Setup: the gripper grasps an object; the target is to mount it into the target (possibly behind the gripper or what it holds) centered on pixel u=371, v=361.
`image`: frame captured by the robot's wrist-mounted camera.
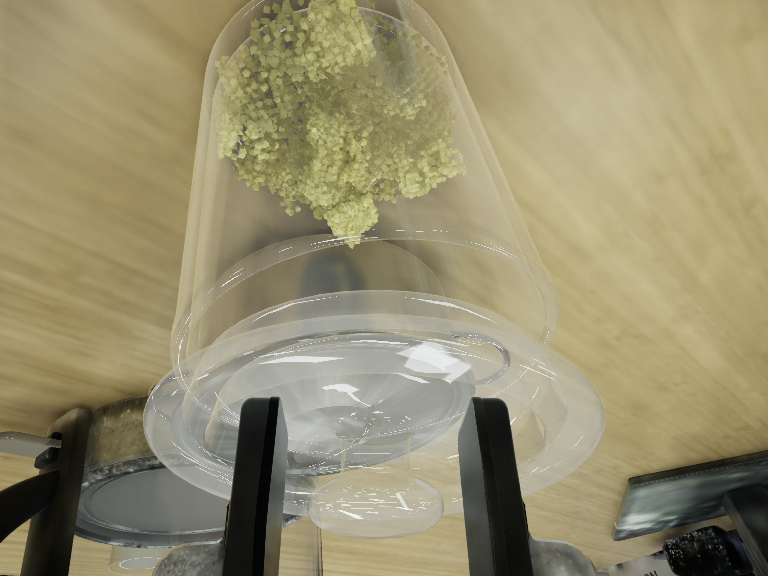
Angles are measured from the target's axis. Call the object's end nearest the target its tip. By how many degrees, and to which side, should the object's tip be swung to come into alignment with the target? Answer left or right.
7 degrees, left
